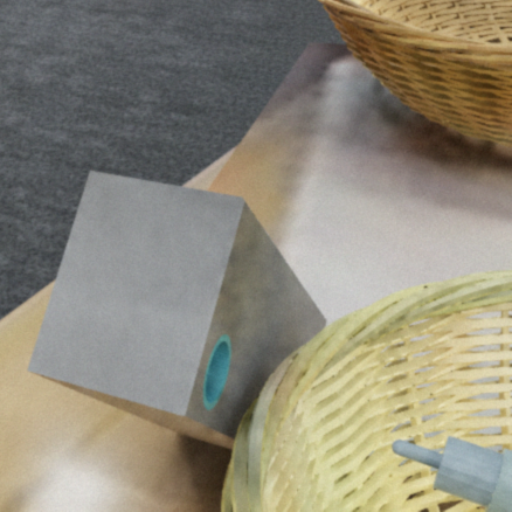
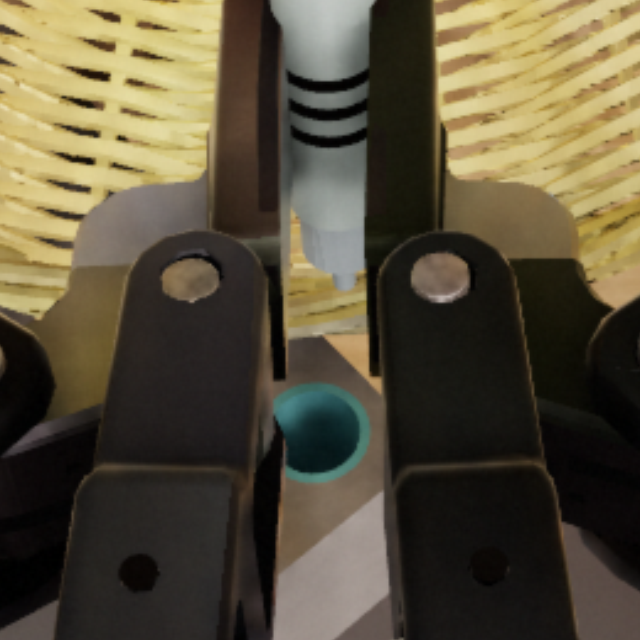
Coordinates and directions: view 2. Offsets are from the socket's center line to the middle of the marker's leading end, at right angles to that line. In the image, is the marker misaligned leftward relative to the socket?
No
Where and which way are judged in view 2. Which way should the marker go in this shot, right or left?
It should go left.
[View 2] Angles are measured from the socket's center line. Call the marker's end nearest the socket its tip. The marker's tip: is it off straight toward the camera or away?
Toward, by 6°.
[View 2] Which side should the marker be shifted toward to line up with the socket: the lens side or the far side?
the lens side
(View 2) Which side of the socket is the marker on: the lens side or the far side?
the far side
